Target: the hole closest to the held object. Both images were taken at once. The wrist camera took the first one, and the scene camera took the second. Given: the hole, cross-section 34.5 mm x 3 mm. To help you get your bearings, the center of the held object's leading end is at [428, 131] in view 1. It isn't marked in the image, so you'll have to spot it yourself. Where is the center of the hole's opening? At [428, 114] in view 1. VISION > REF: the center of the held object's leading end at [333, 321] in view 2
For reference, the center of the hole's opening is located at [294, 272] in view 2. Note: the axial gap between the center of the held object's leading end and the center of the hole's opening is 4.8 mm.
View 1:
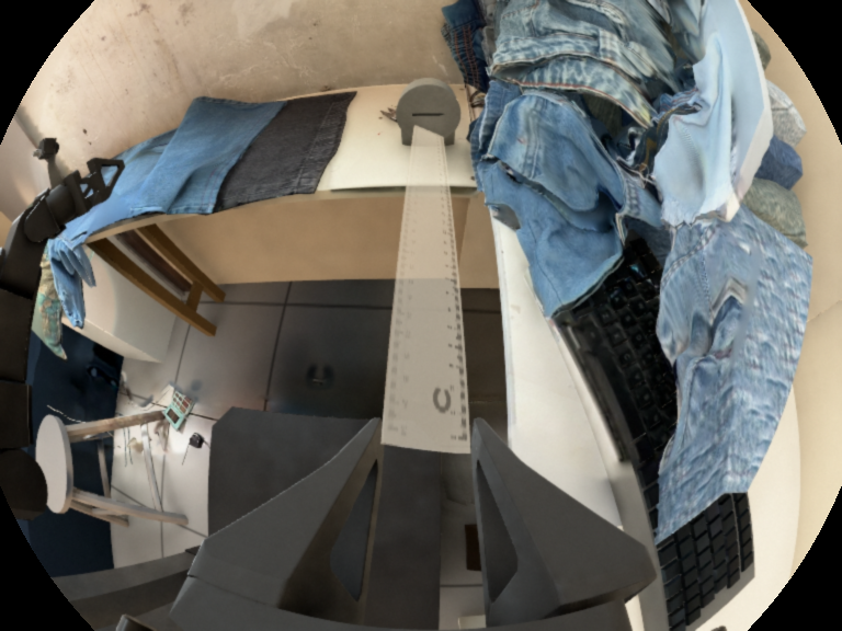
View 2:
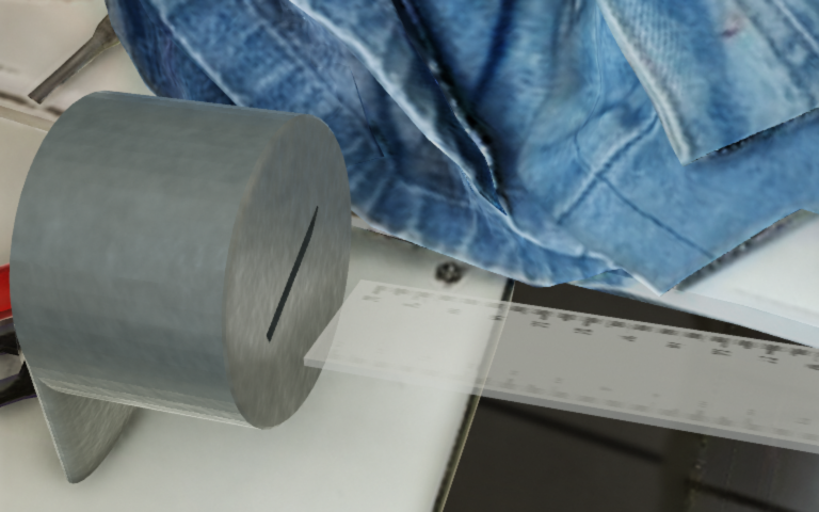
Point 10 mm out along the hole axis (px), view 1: [428, 117]
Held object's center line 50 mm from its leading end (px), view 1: [428, 147]
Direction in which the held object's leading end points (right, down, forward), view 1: [0.02, -0.78, 0.62]
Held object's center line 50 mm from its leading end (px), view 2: [547, 355]
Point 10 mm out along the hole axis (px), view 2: [336, 279]
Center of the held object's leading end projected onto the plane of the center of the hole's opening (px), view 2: [314, 317]
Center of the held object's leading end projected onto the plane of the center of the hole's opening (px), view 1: [428, 130]
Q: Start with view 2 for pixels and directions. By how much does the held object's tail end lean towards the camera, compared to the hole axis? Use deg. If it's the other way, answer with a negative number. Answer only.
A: +1.0
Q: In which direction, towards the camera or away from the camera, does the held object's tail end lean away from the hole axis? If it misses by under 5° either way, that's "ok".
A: ok
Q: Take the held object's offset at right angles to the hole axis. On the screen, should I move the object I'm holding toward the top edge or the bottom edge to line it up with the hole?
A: top
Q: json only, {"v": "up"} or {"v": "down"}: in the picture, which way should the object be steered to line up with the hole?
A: {"v": "up"}
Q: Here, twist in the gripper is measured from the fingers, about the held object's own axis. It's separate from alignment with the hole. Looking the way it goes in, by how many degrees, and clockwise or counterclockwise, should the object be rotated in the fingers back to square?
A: It should be rotated 25.5° counterclockwise back to square.
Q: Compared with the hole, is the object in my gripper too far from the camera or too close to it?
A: It's too far from the camera.
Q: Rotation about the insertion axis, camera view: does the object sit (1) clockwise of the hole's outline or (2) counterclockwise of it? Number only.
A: 1
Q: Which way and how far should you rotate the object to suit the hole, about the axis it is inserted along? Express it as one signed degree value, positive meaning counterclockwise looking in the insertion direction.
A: +24.9°
